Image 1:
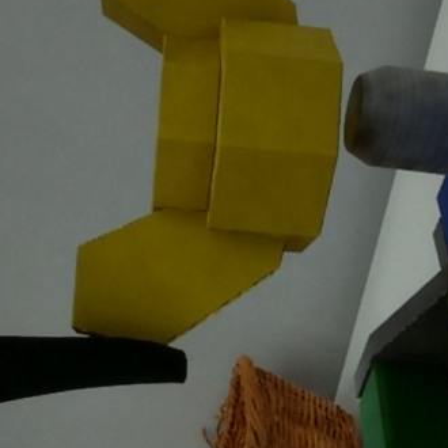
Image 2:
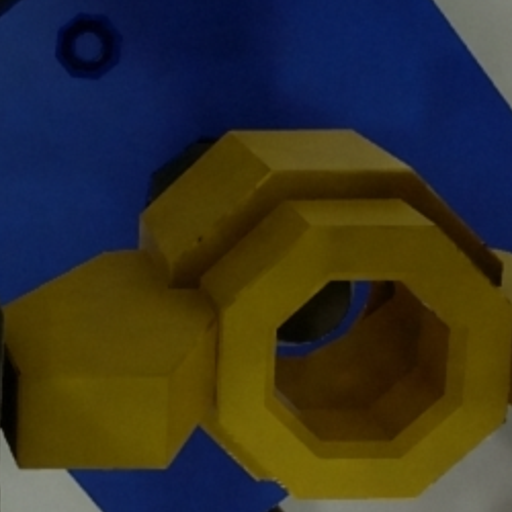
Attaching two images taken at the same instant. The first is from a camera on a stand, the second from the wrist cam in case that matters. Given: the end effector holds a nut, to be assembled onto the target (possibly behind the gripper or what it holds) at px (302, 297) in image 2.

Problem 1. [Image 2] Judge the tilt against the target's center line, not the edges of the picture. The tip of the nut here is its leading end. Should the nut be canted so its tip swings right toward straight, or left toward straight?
Left
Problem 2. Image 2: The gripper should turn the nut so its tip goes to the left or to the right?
So the tip goes to the left.
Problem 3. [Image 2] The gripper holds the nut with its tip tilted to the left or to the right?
The tip is tilted to the right.
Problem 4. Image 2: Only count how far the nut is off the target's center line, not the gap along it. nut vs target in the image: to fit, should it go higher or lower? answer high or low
low
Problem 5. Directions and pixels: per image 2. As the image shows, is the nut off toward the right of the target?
No
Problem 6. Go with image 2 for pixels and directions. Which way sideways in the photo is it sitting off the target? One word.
left
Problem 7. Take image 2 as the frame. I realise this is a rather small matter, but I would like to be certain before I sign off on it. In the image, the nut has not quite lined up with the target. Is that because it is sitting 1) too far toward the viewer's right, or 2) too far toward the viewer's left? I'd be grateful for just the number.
2
